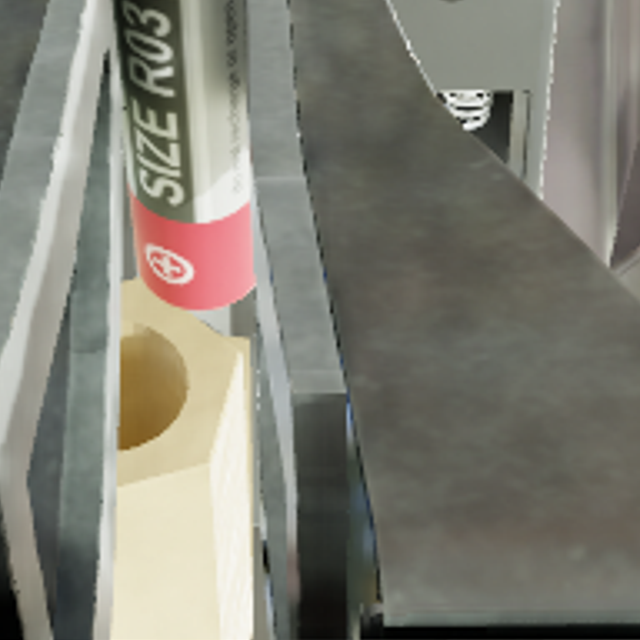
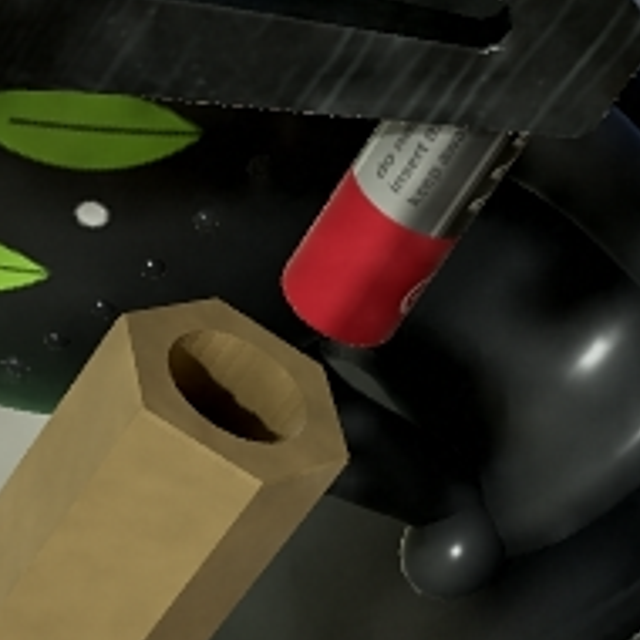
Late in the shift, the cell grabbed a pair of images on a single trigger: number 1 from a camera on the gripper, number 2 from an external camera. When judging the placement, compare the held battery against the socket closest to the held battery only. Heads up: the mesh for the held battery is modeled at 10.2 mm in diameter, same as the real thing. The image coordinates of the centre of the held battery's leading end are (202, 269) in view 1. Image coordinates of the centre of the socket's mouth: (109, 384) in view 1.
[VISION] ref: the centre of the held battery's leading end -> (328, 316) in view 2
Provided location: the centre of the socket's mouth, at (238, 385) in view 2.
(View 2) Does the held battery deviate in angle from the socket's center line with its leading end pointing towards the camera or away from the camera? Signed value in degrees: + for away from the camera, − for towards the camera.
0

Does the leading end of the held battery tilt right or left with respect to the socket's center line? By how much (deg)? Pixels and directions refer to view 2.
right, 2°

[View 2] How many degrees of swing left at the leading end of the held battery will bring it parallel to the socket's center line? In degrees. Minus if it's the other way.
2

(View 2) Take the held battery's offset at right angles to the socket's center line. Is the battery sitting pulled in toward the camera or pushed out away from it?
Pulled in toward the camera, 8.1 mm.
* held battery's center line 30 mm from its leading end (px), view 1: (184, 31)
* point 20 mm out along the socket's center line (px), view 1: (92, 245)
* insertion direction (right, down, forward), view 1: [0.09, 0.58, 0.81]
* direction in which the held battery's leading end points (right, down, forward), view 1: [0.09, 0.54, 0.84]
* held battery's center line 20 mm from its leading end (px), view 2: (450, 136)
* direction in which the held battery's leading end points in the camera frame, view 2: [-0.57, 0.71, 0.41]
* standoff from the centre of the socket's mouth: 16.3 mm
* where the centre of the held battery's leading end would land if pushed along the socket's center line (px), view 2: (231, 447)
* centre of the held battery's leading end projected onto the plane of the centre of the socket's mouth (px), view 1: (208, 381)

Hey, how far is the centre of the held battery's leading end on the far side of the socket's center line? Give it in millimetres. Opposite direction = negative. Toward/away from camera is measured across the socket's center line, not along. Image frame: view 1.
-0.6
